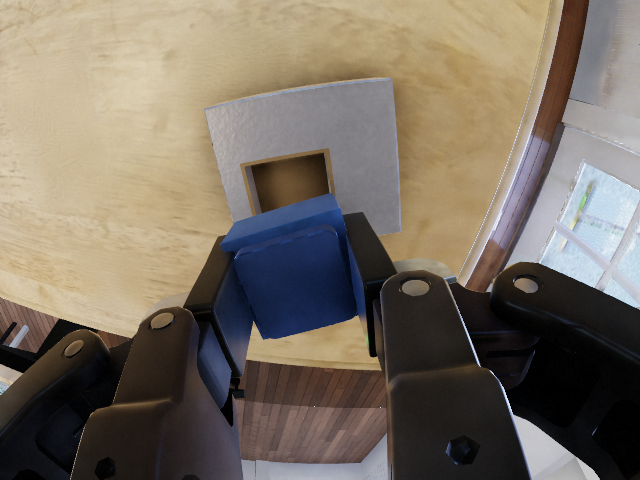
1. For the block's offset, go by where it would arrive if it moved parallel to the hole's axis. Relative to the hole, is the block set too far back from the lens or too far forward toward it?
Too far back from the lens, 4.2 mm.

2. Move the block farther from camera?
No

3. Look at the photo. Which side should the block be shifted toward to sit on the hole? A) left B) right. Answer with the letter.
A

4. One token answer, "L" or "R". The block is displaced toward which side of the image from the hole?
R

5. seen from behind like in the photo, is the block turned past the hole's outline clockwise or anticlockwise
anticlockwise

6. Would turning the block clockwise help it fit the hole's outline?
Yes.

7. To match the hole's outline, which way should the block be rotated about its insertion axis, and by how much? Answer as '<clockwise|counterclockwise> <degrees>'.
clockwise 7

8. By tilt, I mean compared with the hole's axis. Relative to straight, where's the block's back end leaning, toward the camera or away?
It's leaning toward the camera.

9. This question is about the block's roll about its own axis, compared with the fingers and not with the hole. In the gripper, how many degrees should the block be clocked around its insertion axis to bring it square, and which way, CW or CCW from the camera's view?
7° CW
